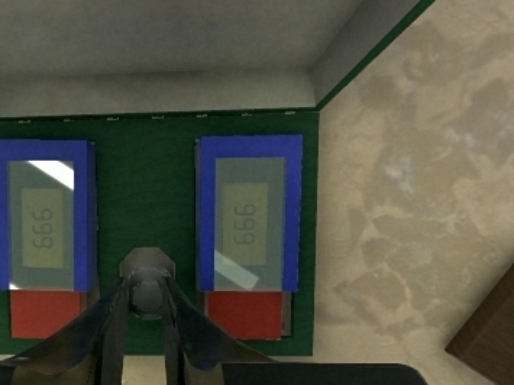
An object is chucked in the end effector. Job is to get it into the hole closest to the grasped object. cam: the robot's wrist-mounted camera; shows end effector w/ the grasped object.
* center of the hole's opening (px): (146, 275)
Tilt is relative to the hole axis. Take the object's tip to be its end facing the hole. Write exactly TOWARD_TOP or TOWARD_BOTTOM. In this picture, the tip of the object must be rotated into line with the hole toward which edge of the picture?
TOWARD_TOP
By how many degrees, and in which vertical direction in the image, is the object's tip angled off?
9° down
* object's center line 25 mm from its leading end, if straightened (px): (148, 305)
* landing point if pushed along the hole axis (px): (150, 288)
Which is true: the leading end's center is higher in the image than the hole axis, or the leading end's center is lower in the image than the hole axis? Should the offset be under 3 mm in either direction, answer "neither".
lower
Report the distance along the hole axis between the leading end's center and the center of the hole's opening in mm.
Hard to tell from nearly end-on: probably 1 to 19 mm. A side view would help.
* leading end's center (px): (150, 289)
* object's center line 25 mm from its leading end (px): (149, 296)
